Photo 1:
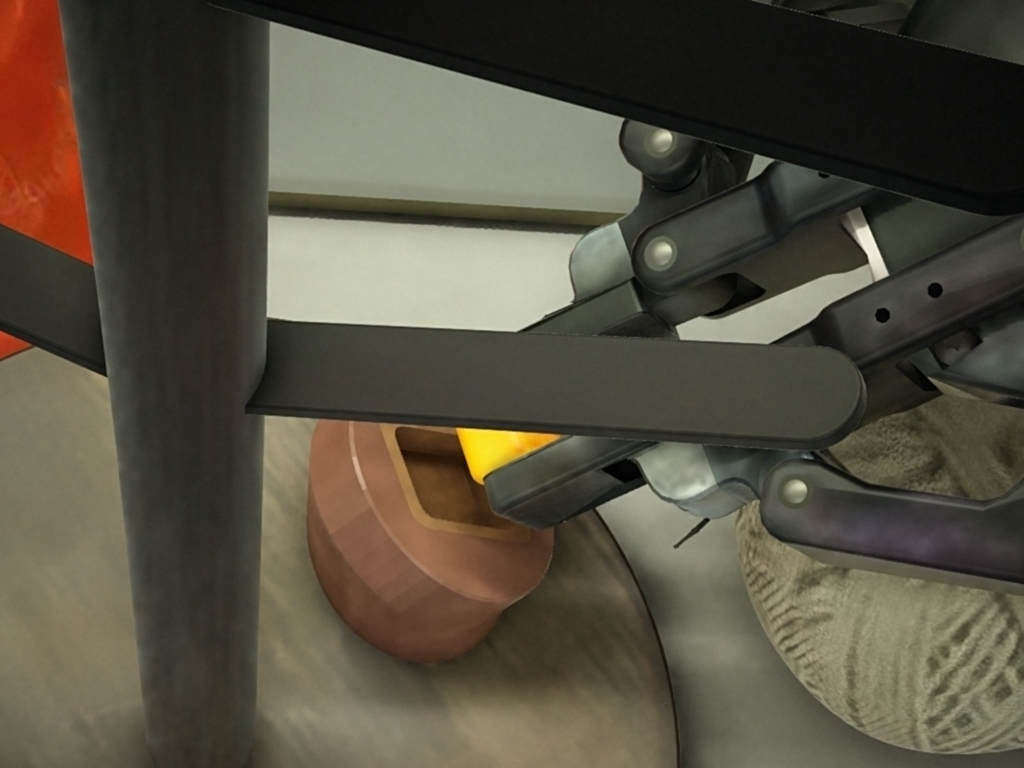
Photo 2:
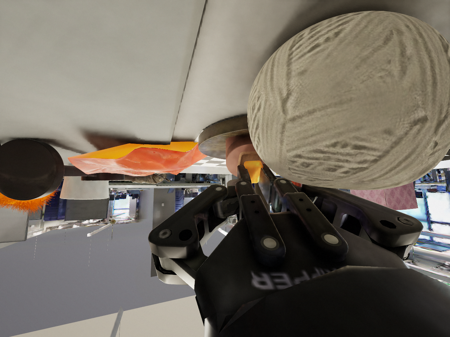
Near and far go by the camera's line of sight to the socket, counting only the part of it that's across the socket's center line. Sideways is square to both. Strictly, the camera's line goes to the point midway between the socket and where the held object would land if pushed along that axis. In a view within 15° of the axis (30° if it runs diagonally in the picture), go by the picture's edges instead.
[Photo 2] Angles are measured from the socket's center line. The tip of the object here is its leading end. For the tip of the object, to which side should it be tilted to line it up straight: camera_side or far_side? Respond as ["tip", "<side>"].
["tip", "camera_side"]
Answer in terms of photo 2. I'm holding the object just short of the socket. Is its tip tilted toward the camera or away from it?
Away from the camera.
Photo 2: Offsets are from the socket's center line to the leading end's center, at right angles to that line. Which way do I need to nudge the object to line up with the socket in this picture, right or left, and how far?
Left, 0.6 mm
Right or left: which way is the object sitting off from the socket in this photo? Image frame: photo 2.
right
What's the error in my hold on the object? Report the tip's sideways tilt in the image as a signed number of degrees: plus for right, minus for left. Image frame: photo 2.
-3°
